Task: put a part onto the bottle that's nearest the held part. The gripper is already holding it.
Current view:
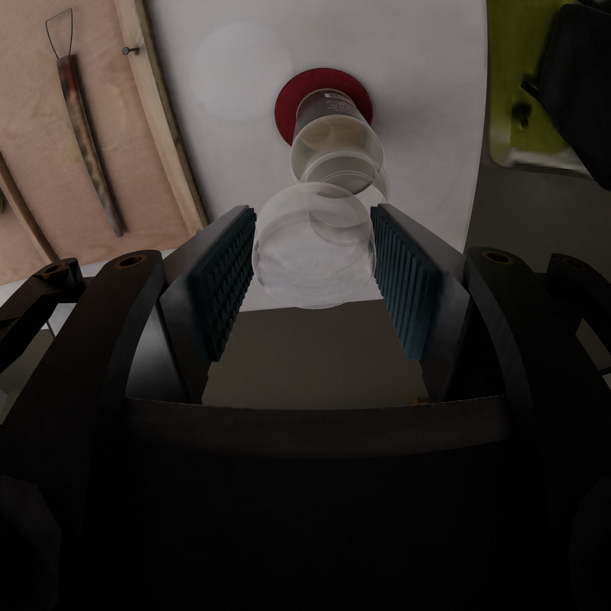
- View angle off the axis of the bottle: 30.7 degrees
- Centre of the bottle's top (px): x=348, y=211
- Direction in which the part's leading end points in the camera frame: [0.03, -0.74, 0.67]
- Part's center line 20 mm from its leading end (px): x=313, y=268

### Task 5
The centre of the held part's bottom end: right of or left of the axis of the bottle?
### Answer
Left

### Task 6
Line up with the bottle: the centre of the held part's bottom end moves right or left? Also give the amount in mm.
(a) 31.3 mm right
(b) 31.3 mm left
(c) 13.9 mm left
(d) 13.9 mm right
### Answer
d

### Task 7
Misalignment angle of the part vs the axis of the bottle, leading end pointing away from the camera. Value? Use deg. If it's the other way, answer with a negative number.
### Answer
+0.1
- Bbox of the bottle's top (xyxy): [307, 174, 388, 243]
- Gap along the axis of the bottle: 16.2 mm
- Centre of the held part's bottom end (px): x=314, y=233
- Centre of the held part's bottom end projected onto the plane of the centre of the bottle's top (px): x=313, y=211
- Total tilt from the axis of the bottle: 0.8 degrees
